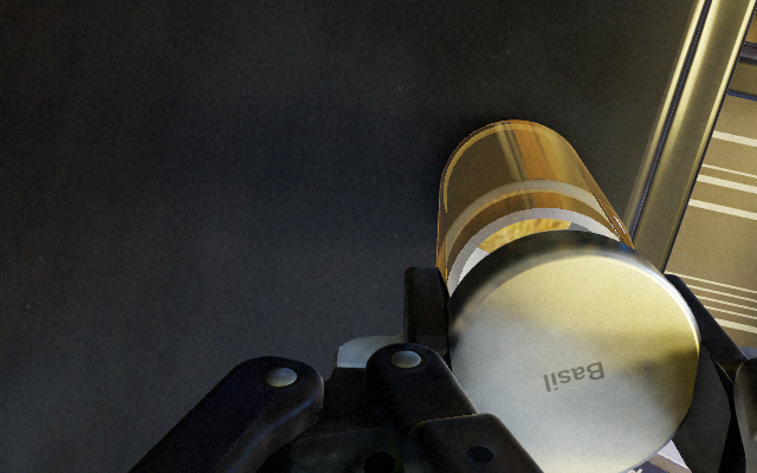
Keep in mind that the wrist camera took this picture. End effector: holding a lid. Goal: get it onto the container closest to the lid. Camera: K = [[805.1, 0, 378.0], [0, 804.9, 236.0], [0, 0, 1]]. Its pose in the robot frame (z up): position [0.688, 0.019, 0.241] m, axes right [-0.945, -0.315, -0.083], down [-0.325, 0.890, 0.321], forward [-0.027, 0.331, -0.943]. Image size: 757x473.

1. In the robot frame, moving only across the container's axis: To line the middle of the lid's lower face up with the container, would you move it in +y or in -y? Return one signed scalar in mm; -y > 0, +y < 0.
+1.1
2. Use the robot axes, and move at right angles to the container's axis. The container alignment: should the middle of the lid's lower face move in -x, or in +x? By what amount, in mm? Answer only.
+x, 1.6 mm
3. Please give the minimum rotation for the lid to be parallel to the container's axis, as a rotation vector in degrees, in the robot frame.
[-3, 4, 0]
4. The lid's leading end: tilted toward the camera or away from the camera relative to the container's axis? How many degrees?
0°
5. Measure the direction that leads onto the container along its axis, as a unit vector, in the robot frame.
[0.00, 0.00, -1.00]
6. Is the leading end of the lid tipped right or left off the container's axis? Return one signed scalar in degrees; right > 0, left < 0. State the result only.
-5
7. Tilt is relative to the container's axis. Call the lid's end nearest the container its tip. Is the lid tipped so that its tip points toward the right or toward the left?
Its tip points toward the left.
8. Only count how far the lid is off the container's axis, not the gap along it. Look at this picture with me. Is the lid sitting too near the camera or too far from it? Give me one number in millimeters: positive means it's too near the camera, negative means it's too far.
-1.8 mm
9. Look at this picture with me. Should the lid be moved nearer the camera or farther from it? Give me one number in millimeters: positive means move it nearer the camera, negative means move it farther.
+1.8 mm
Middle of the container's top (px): (536, 278)
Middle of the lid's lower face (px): (557, 343)
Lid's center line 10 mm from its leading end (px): (569, 367)
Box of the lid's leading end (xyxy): [437, 228, 678, 448]
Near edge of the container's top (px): (511, 189)
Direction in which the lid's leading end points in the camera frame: [0.00, -0.29, 0.96]
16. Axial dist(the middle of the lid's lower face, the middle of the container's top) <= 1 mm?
No
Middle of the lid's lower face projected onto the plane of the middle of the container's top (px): (541, 285)
